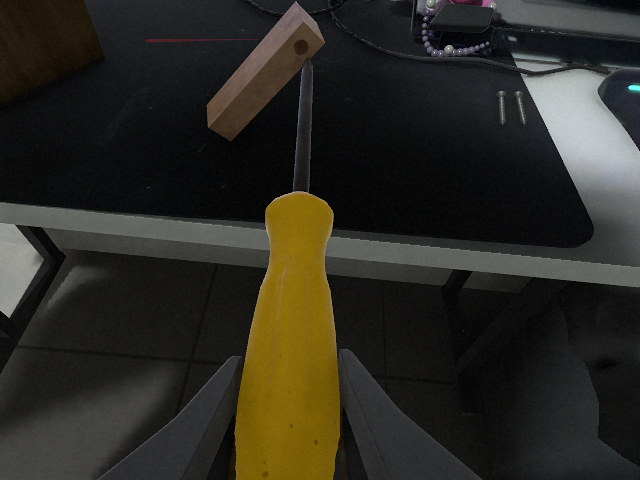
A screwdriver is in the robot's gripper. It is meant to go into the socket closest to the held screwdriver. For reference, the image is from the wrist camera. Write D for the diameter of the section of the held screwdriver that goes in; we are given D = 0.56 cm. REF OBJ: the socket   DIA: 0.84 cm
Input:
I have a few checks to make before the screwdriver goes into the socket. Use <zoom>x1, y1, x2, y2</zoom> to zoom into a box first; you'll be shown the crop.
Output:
<zoom>270, 0, 370, 100</zoom>
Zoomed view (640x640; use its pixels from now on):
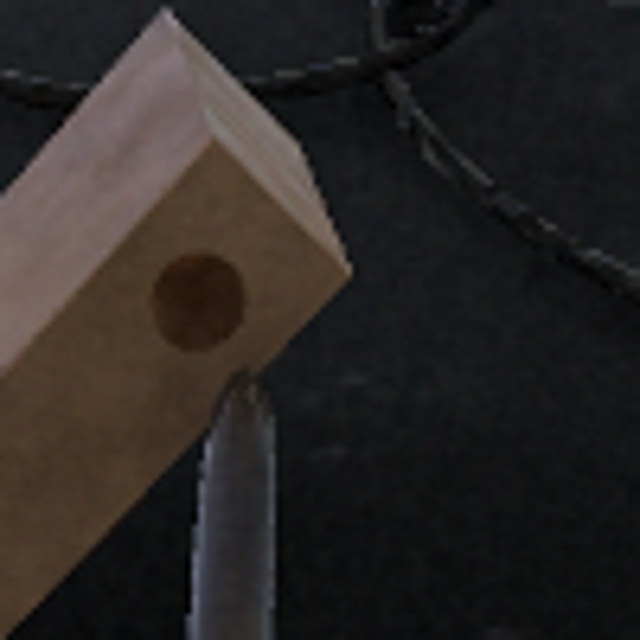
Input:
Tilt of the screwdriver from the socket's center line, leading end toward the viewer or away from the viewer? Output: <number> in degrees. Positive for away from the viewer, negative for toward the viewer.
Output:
+4
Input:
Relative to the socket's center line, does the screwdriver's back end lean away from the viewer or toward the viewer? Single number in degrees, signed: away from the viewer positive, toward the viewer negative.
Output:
-4
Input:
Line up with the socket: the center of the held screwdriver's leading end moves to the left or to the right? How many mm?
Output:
1.7 mm left
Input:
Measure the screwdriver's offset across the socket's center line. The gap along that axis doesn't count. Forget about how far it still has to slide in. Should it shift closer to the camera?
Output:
Yes
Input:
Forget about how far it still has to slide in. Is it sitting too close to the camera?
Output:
No
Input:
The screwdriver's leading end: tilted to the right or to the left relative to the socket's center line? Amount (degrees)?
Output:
11° right
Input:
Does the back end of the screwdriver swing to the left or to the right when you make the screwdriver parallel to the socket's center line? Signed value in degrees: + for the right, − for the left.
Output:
+11
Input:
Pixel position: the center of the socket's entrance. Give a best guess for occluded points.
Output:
(198, 302)
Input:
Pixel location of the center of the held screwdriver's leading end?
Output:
(244, 371)
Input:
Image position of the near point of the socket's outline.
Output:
(182, 256)
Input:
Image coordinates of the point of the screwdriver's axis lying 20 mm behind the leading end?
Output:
(236, 499)
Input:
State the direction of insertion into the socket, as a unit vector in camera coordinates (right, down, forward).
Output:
[-0.20, -0.78, 0.59]
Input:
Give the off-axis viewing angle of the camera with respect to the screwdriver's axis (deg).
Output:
28
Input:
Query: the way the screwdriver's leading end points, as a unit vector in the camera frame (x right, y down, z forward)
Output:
[0.01, -0.79, 0.61]
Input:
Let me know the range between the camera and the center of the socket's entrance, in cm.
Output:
23.9 cm
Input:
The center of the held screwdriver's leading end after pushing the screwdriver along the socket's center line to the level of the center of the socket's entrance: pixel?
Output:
(233, 338)
